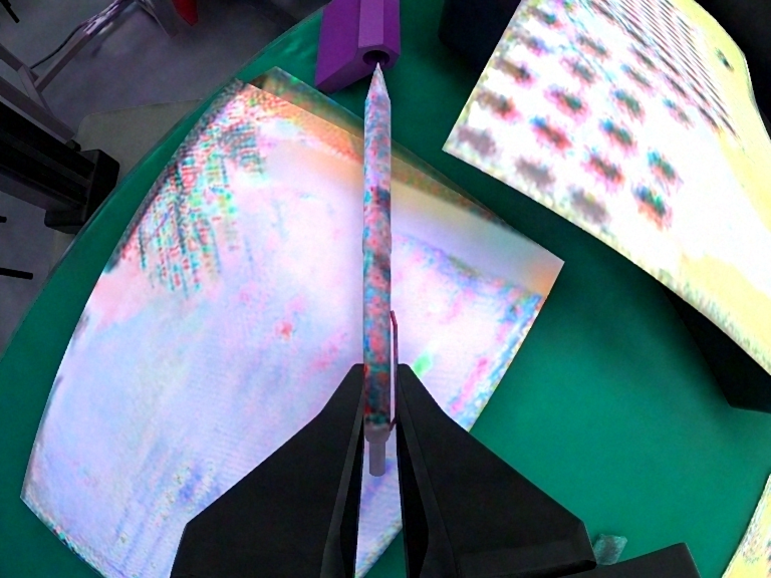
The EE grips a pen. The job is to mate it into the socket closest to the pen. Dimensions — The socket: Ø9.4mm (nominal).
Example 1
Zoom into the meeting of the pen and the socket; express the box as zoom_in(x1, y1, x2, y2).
zoom_in(310, 10, 420, 120)
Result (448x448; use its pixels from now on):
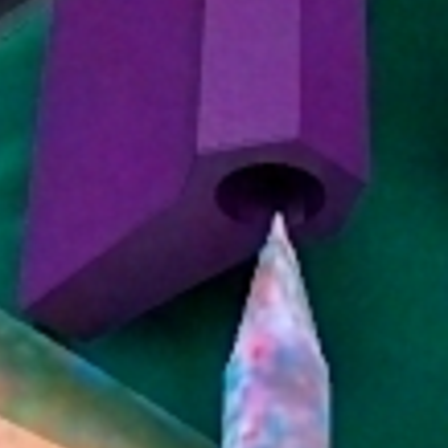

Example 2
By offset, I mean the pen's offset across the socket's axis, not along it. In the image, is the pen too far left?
No

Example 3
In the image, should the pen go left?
Yes

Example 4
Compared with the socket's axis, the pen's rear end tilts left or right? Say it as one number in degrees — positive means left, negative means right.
-1
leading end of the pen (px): [278, 216]
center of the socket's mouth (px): [270, 196]
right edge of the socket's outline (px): [326, 197]
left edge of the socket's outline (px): [214, 196]
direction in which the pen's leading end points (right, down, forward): [0.00, -1.00, 0.03]
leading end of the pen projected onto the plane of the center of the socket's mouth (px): [278, 193]
